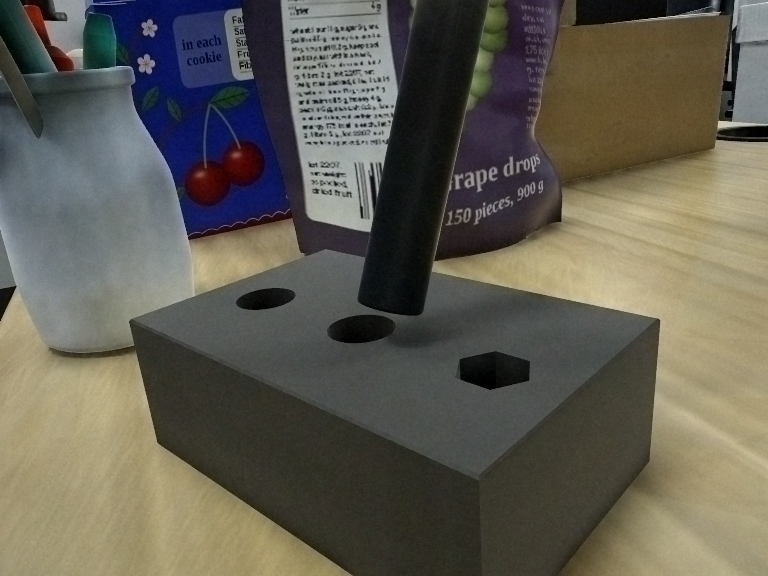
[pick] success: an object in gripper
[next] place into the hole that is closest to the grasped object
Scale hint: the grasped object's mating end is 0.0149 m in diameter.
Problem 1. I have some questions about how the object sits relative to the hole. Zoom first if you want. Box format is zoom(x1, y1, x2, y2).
zoom(180, 0, 590, 410)
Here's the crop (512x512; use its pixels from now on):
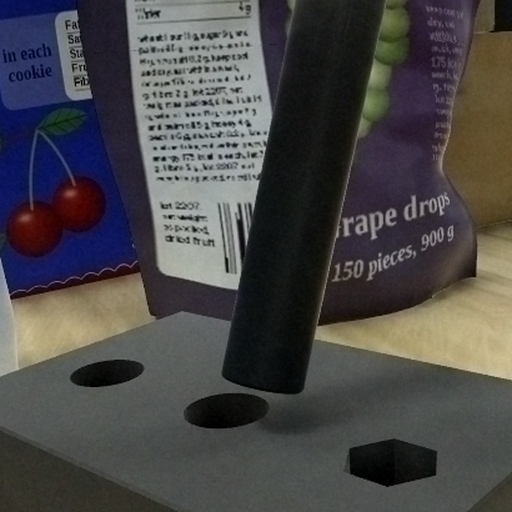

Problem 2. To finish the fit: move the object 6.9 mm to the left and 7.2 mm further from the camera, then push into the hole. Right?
Not yet. Swing the object's rear end 16° to the left and 12° nearer to the camera, pivoting on its bottom. Then make that move, and slide it straight in.

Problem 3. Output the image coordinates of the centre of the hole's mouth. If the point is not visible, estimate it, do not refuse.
x=226, y=409

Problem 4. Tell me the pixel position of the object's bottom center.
x=261, y=384

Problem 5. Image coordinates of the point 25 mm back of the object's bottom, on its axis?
x=290, y=245

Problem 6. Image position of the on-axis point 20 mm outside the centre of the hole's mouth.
x=216, y=308

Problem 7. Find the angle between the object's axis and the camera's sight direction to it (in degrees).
81

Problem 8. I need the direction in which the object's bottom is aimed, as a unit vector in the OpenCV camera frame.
[-0.20, 0.97, 0.13]

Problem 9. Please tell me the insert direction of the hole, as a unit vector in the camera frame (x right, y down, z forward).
[0.08, 0.94, 0.35]

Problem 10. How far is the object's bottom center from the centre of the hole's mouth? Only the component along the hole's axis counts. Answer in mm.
7.4 mm

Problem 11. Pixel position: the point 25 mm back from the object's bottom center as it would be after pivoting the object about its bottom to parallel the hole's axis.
x=250, y=246

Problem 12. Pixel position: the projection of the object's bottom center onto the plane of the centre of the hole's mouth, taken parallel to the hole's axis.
x=264, y=422
